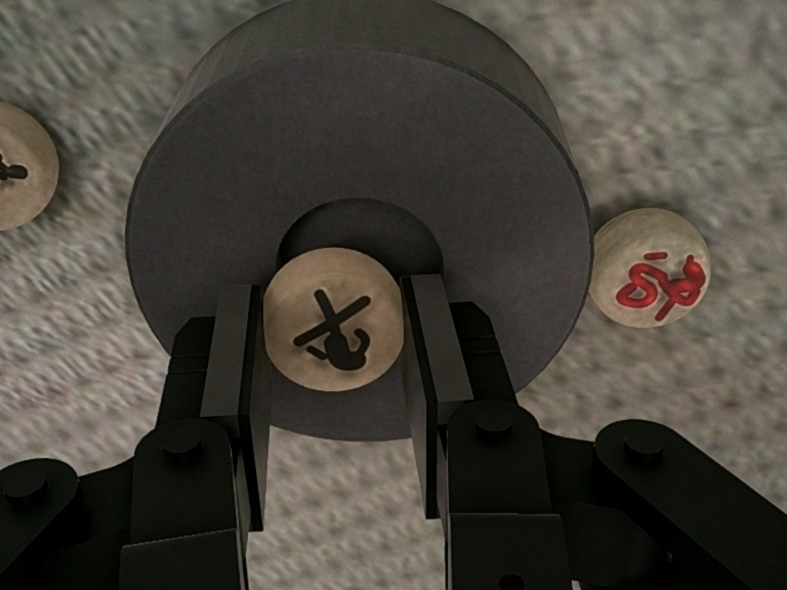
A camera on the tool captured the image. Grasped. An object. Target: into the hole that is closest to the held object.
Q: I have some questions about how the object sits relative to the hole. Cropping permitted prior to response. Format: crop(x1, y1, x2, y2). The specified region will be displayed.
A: crop(100, 100, 530, 530)
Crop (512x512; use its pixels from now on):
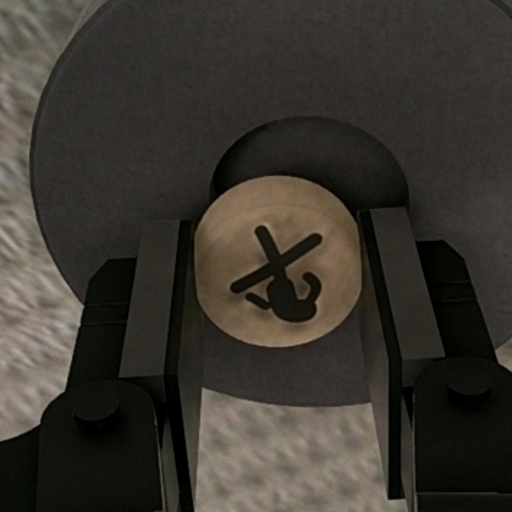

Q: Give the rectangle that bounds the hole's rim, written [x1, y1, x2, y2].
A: [209, 115, 409, 284]

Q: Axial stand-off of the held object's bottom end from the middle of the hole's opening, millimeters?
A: 4 mm

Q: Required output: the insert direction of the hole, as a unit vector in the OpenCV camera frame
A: [0.00, -0.56, 0.83]

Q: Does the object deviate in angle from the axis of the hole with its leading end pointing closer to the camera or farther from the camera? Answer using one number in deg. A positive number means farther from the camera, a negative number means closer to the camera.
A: 3

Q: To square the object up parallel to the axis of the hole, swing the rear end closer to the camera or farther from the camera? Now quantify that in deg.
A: farther, 3°

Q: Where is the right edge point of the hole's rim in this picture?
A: [409, 212]

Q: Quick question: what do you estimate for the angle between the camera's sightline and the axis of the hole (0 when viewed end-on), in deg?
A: 33°

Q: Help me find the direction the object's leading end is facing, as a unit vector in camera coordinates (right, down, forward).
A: [-0.08, -0.52, 0.85]

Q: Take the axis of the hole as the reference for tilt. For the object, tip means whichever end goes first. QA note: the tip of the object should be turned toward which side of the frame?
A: Right

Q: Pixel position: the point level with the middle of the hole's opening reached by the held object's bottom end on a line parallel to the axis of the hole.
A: [278, 226]

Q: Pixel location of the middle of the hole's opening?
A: [309, 204]

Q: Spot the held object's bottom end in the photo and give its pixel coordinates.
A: [277, 242]

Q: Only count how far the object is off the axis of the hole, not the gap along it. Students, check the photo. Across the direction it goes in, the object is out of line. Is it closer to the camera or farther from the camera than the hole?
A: Farther

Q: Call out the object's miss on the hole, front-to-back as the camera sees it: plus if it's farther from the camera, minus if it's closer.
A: +4 mm

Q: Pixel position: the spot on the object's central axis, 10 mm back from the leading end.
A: [279, 280]
